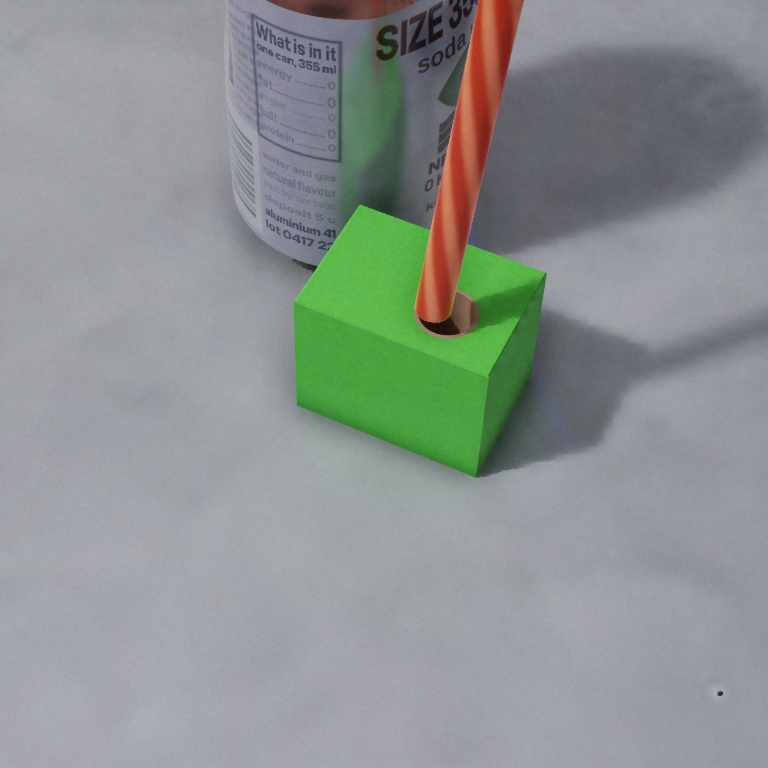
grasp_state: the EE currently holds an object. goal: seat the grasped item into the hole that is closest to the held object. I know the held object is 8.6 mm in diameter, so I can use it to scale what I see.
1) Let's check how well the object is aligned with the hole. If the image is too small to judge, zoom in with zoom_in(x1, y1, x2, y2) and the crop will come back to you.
zoom_in(330, 200, 540, 410)
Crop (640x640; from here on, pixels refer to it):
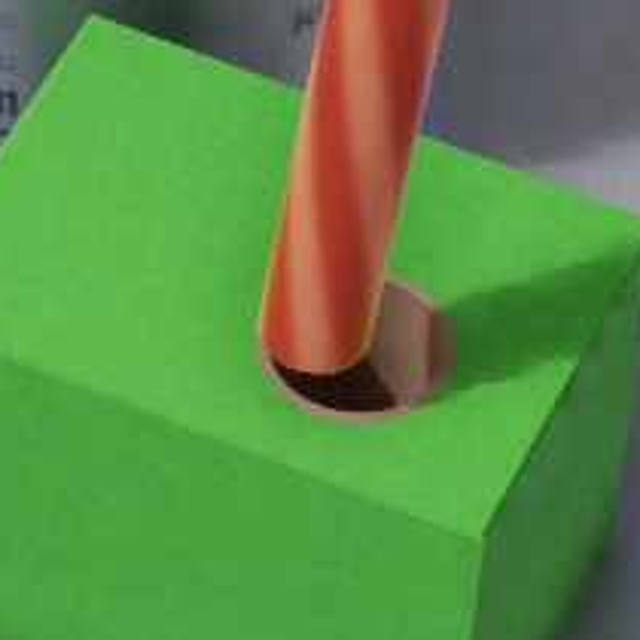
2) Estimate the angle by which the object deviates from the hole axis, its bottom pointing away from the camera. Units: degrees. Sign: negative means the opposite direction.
-7.7
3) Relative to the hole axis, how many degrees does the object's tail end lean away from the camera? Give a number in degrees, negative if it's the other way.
7.7
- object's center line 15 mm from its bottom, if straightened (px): [322, 206]
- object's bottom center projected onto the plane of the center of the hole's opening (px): [308, 389]
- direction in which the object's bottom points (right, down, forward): [-0.14, 0.69, 0.71]
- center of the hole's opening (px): [355, 343]
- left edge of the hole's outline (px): [267, 336]
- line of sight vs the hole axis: 39.9 deg
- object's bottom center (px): [312, 337]
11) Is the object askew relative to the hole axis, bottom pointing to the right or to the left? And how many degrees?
6.0 deg left
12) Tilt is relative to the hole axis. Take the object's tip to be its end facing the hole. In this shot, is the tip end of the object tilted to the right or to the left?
It's tilted to the left.
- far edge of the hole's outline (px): [361, 276]
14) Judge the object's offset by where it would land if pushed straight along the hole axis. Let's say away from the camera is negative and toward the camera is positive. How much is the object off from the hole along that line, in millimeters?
+5 mm
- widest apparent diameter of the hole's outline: 177 px
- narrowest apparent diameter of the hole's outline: 135 px
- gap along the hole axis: 6 mm
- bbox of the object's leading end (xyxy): [256, 298, 368, 376]
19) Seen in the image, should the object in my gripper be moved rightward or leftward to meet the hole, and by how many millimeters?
Rightward, 3 mm
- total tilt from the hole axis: 9.7 deg
